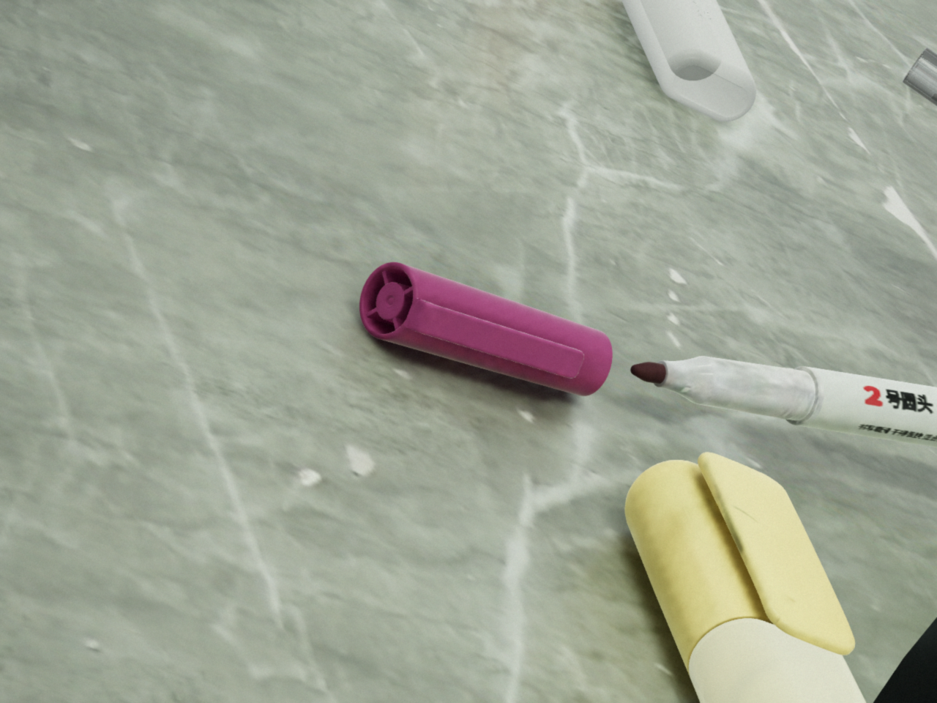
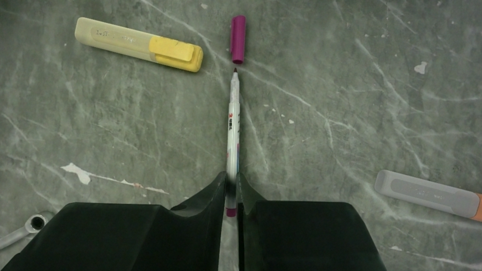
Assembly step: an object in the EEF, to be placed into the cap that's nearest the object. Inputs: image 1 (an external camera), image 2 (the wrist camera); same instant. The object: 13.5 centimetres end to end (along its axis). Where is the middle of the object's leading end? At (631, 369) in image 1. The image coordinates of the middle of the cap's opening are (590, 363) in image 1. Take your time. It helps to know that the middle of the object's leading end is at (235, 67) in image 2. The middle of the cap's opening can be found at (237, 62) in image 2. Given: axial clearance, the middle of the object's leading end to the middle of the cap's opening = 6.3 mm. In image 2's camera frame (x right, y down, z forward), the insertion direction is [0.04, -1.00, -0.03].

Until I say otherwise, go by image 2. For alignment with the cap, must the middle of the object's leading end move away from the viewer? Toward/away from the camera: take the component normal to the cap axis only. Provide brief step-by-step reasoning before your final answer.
Image 2: leading end at (235, 67), cap at (237, 62)
Image 1: leading end at (631, 369), cap at (590, 363)
Let g be the gap along the axis, d the offset away from image 2's camera, and s the offset to the right in image 2
s ≈ -1.9 mm
In image 2 it looks 5.0 mm out along the axis: 0.92 g + 0.39 d = 5.0
In image 1 it looks -1.1 mm across the axis (down is positive): 0.92 d - 0.4 s = -1.1
Solving: g = 6.3 mm, d = -2.0 mm
=> Yes
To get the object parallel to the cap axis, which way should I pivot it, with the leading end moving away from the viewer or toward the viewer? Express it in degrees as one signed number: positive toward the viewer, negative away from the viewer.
7
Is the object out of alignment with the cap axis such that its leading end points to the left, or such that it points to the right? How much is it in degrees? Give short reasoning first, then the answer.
Leading end at (235, 67)
50 mm back along its center line: (234, 119)
If it were straight, that would be at (233, 120)
The difference has a component of 0.7 px to the right
At about 1.06 px/mm, that's 0.7 / 1.06 = 0.7 mm
Its tail end leans asin(0.7 / 50) = 1° that way, so its leading end points to the left
=> 1 degree left
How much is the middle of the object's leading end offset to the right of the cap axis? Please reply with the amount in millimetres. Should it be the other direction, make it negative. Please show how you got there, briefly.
Leading end at (235, 67), cap at (237, 62)
Gap along the axis ≈ 6.3 mm
Pushed straight in, it lands at (235, 61)
Its miss has a component of 2.0 px to the left
Scale that way ≈ 1.04 px/mm
Offset = 2.0 / 1.04 = 1.9 mm
=> -1.9
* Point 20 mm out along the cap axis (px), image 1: (682, 391)
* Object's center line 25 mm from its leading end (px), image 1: (752, 388)
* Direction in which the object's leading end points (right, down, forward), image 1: [-0.83, -0.13, -0.55]
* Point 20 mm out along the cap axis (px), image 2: (236, 82)
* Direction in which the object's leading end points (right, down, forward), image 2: [0.02, -1.00, 0.09]
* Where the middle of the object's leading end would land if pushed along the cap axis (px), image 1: (602, 360)
